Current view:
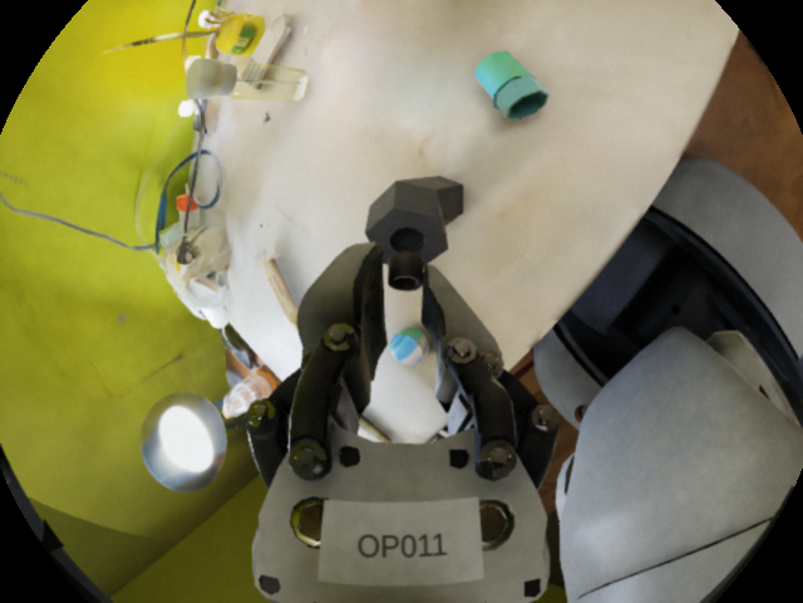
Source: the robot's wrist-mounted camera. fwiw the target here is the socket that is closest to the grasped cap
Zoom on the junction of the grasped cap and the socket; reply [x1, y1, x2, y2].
[350, 200, 480, 330]
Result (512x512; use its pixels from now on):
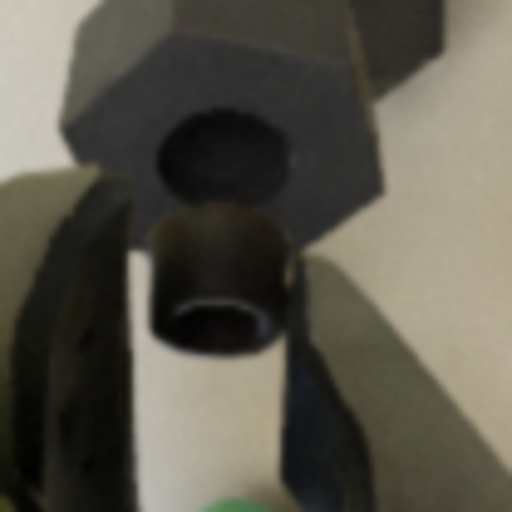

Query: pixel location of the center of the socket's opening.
x=225, y=163

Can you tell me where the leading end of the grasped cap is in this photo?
x=218, y=243

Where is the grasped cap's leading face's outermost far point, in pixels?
x=218, y=281

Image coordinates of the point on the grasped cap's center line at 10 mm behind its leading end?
x=217, y=319

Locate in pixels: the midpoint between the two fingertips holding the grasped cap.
x=218, y=261

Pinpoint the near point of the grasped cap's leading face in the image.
x=219, y=200

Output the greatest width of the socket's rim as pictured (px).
136

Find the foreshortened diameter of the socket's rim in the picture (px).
103

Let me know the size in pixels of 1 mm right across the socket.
8.0

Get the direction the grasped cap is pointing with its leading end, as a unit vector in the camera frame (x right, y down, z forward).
[0.02, -0.90, 0.44]

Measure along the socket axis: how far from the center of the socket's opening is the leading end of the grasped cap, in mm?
18 mm

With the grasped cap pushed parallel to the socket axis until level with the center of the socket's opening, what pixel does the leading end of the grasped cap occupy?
x=221, y=142

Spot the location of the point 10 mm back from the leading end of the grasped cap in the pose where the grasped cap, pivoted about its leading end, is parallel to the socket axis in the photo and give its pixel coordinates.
x=217, y=308

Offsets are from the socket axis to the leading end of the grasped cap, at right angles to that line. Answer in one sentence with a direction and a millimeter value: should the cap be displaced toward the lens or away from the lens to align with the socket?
It should be displaced 3 mm away from the lens.

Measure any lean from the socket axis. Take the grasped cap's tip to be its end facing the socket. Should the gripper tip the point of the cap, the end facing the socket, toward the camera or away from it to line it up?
Away from it

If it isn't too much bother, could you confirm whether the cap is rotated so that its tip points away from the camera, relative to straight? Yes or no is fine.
No

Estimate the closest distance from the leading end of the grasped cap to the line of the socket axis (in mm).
3
